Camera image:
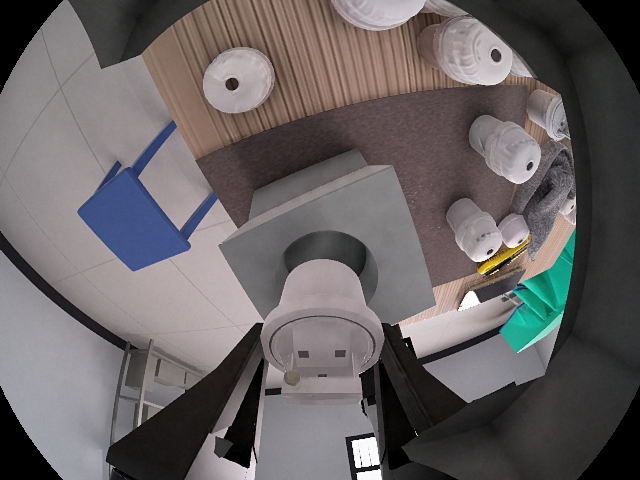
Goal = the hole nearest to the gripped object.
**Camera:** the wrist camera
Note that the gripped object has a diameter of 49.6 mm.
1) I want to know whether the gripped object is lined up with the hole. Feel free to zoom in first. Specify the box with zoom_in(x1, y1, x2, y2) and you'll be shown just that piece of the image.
zoom_in(160, 160, 470, 470)
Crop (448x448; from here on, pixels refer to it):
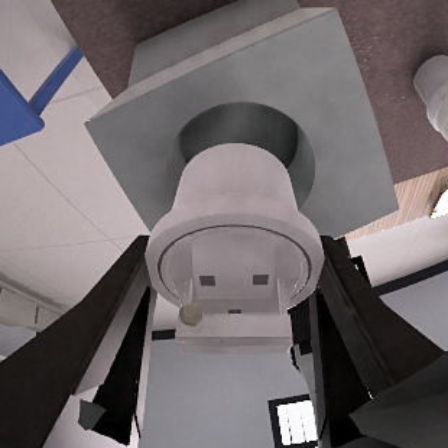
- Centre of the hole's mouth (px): [241, 174]
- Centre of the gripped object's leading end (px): [235, 189]
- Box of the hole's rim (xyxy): [166, 102, 315, 234]
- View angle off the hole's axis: 27 deg
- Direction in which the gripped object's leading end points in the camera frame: [0.01, -0.46, 0.89]
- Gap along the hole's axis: 4.9 mm
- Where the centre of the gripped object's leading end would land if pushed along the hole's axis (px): [235, 183]
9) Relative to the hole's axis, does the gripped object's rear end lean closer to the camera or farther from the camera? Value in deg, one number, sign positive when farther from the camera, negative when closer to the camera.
10
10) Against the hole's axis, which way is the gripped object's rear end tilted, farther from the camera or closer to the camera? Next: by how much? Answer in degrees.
Farther, 10 deg
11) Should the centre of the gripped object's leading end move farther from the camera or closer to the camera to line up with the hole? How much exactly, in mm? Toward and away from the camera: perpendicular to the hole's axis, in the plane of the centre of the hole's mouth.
Closer, 3.2 mm
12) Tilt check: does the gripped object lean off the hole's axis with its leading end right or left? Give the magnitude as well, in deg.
Right, 1 deg
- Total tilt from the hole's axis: 10 deg
